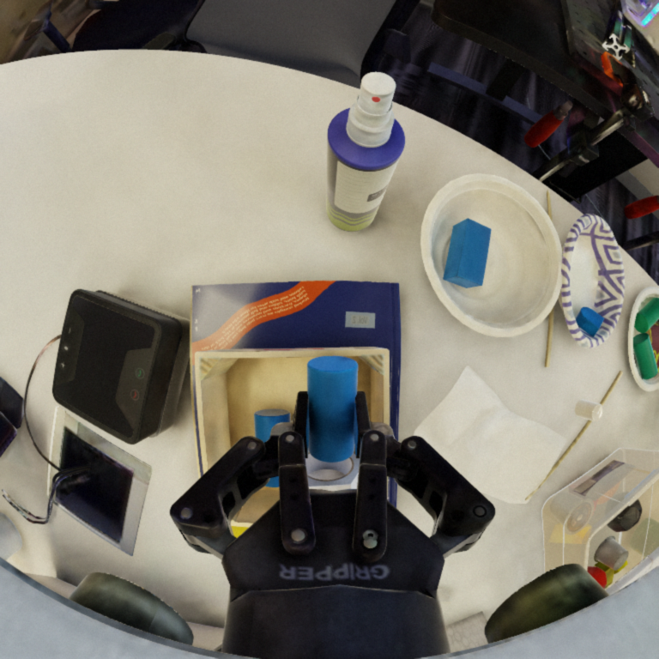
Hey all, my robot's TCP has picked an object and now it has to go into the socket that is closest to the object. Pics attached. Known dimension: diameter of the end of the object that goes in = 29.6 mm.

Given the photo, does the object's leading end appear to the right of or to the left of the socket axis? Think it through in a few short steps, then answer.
Leading end at (331, 450), socket at (326, 464)
Gap along the axis ≈ 13.9 mm
Pushed straight in, it lands at (331, 466)
Its miss has a component of 5.1 px to the right
Scale that way ≈ 1.49 px/mm
Offset = 5.1 / 1.49 = 3.4 mm
So: right
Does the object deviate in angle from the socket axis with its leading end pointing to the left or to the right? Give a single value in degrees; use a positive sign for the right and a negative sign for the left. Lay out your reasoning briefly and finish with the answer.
Leading end at (331, 450)
50 mm back along its center line: (332, 379)
If it were straight, that would be at (331, 379)
The difference has a component of 0.8 px to the right
At about 1.71 px/mm, that's 0.8 / 1.71 = 0.5 mm
Its back end leans asin(0.5 / 50) = 1° that way, so its leading end points to the left
So: -1
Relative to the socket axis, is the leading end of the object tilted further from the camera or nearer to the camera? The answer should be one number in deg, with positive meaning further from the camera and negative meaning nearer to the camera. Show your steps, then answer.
If it were straight, the object would be seen about 56° from end-on
It's seen about 56° from end-on
Its back end leans 56 - 56 = 0°
So: 0
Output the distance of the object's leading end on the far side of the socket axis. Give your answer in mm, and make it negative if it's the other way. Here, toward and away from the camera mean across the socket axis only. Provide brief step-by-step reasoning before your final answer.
Leading end at (331, 450), socket at (326, 464)
Gap along the axis ≈ 13.9 mm
Pushed straight in, it lands at (331, 466)
Its miss has a component of 2.9 px nearer to the camera
Scale that way ≈ 0.87 px/mm
Offset = 2.9 / 0.87 = 3.3 mm
So: -3.3
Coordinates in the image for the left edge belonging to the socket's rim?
(300, 463)
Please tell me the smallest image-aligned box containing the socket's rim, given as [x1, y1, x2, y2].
[300, 450, 351, 479]
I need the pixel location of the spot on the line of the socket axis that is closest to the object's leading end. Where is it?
(326, 447)
